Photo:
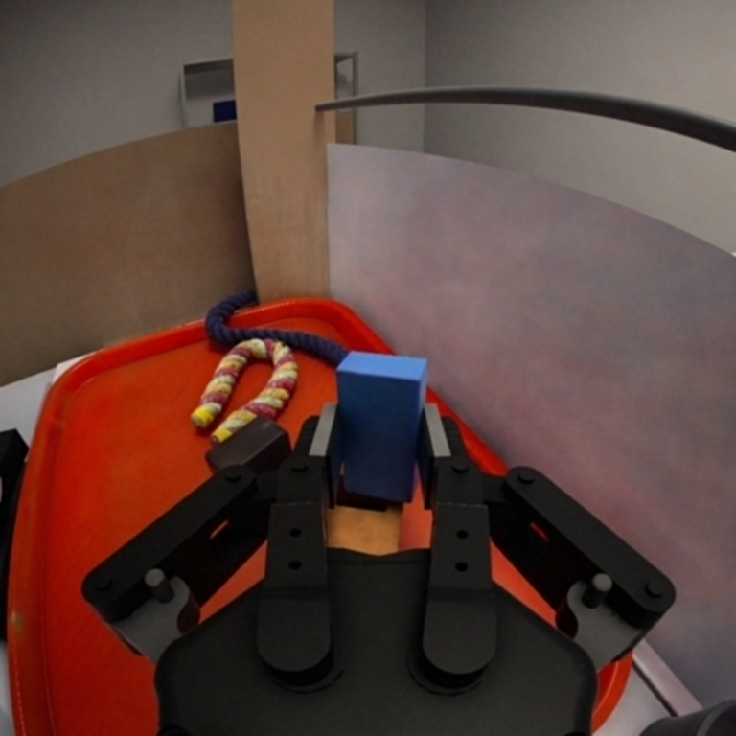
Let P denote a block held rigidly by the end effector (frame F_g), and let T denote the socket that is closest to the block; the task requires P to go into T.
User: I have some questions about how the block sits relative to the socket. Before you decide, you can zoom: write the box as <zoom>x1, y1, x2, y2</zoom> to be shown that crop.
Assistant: <zoom>270, 340, 500, 570</zoom>
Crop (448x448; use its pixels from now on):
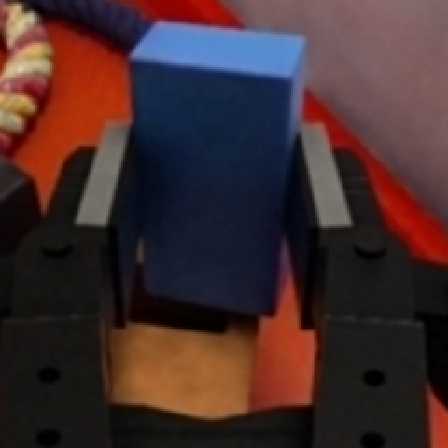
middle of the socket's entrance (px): (162, 295)
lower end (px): (218, 284)
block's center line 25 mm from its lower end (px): (217, 199)
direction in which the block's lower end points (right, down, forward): [0.03, 0.88, 0.47]
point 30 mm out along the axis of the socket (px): (158, 209)
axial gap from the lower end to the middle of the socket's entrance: 4.9 mm
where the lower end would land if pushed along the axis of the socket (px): (217, 297)
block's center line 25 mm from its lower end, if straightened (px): (221, 212)
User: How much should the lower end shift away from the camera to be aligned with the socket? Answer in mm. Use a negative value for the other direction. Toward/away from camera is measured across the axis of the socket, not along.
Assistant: 0.6
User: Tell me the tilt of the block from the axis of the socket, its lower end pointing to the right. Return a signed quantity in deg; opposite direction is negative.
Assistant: 1
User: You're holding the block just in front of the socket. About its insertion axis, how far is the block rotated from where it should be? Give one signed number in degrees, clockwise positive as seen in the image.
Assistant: +8°
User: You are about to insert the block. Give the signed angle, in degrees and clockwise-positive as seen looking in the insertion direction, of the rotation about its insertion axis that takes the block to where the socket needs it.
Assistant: -8°
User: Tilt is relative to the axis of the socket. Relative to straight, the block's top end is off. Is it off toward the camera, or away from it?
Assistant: away
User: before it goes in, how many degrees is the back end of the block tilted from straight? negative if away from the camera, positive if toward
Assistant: -8°
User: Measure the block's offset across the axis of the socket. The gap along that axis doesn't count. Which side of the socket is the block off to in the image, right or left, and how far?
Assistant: Right, 12.6 mm
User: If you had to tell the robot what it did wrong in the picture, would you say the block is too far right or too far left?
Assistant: I'd say it's too far right.
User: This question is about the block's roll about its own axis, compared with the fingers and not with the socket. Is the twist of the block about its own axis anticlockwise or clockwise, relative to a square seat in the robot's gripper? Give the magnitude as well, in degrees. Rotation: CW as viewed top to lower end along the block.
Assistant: 15° clockwise
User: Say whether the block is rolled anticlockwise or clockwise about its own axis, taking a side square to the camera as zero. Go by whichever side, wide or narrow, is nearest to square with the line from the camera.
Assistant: clockwise
